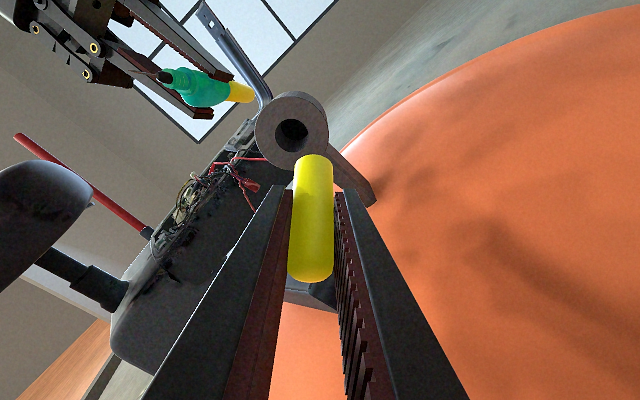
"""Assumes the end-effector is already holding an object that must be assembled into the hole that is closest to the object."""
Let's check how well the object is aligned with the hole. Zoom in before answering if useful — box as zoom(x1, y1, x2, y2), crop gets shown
zoom(210, 70, 440, 300)
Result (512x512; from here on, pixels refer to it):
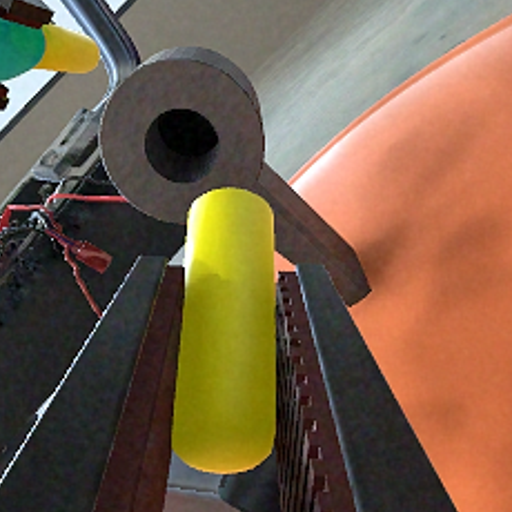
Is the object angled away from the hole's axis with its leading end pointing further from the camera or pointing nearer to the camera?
nearer
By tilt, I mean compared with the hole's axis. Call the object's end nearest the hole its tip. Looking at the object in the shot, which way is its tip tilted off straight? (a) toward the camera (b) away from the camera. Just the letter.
a
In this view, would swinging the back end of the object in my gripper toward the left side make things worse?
No
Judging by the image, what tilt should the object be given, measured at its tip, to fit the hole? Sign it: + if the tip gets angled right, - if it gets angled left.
4°
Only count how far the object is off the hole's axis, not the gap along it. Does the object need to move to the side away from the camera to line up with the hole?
No
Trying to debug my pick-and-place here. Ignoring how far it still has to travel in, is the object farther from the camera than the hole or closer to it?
Farther
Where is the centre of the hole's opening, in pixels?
(182, 147)
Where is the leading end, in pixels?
(231, 218)
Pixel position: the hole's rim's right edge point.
(219, 155)
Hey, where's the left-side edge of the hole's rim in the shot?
(144, 139)
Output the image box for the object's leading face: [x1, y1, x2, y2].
[188, 186, 273, 247]
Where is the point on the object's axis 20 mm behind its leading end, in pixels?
(228, 299)
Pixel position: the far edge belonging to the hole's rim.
(176, 182)
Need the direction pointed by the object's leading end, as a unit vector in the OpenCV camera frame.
[0.01, -0.78, 0.62]
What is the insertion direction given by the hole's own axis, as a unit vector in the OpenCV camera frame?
[-0.01, -0.47, 0.88]
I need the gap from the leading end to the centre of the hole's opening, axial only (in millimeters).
35
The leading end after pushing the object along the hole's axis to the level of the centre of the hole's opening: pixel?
(233, 167)
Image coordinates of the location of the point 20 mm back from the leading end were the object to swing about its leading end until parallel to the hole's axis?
(229, 262)
